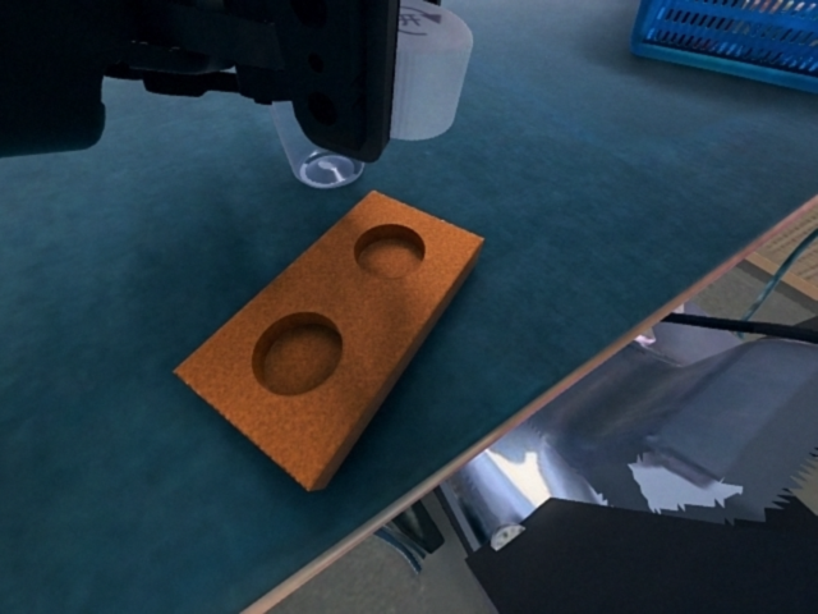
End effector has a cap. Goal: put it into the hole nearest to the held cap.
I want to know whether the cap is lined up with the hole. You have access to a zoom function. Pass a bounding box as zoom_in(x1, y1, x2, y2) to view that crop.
zoom_in(180, 10, 590, 420)
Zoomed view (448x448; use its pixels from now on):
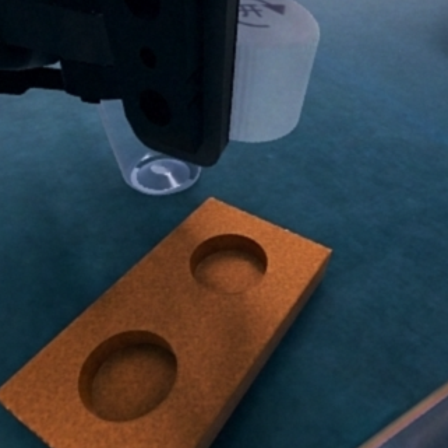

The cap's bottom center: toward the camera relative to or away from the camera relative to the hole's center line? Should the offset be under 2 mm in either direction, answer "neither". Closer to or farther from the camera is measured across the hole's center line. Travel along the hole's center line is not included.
toward

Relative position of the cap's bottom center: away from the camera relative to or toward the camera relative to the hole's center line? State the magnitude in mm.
toward, 7.4 mm

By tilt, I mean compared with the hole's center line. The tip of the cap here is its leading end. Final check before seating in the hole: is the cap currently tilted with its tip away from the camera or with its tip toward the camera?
It is tilted with its tip 4° away from the camera.

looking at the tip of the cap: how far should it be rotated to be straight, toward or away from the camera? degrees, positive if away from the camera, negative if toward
-4°

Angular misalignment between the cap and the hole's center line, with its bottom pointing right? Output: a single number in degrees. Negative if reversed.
-8

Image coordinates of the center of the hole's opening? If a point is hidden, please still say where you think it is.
(228, 261)

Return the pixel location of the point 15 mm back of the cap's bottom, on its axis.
(247, 32)

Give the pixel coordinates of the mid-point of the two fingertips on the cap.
(209, 83)

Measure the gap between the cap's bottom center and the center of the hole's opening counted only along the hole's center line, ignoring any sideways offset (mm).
67.0 mm

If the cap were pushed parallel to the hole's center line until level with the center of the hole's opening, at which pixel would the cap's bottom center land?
(244, 272)
